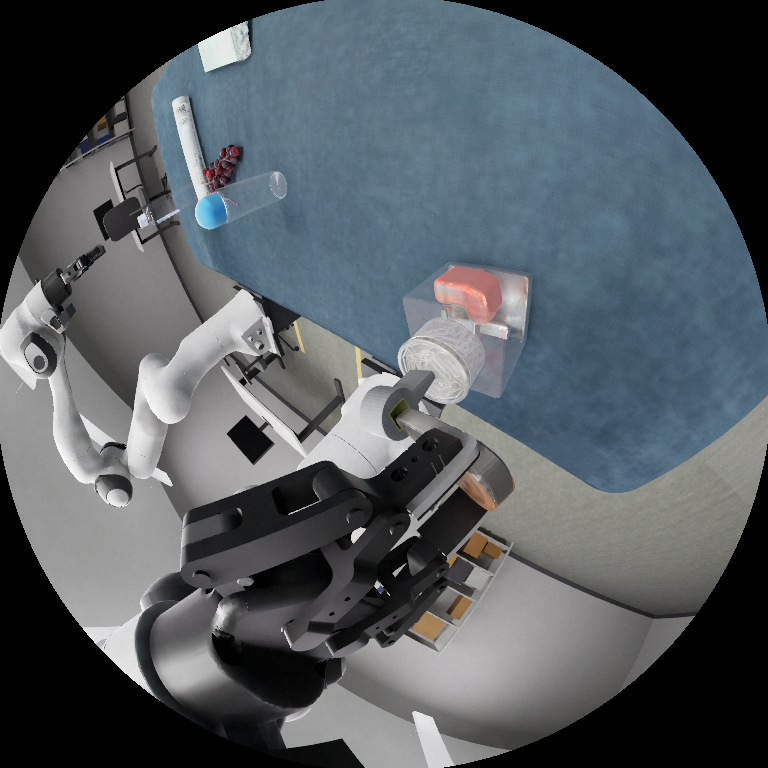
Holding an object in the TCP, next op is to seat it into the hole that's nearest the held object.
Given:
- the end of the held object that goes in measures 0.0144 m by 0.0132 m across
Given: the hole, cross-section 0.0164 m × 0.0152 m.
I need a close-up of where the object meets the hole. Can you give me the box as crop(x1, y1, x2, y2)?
crop(370, 350, 470, 450)
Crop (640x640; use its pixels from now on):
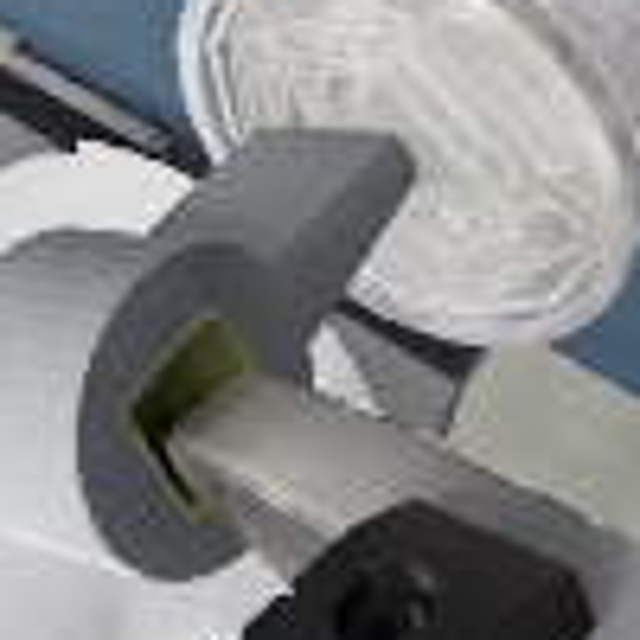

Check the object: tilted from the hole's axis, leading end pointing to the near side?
no

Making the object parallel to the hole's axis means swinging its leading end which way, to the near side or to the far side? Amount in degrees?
near side, 12°

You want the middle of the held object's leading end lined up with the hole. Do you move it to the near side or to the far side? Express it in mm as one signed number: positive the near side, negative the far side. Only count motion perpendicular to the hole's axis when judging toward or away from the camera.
-2.4

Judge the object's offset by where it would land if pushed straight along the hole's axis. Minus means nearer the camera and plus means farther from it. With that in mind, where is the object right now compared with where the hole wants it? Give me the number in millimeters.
-2.4 mm

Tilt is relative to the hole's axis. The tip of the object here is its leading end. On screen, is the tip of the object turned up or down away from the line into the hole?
up

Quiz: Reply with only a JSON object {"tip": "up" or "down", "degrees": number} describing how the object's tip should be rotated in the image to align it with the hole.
{"tip": "down", "degrees": 16}

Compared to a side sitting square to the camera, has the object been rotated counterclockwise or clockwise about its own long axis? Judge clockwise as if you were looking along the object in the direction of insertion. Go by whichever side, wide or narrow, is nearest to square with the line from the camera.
clockwise

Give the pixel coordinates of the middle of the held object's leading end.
(212, 415)

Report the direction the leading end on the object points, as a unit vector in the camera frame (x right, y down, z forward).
[-0.43, -0.29, 0.86]

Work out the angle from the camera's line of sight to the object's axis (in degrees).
38°

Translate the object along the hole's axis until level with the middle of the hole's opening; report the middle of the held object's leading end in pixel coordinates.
(188, 410)
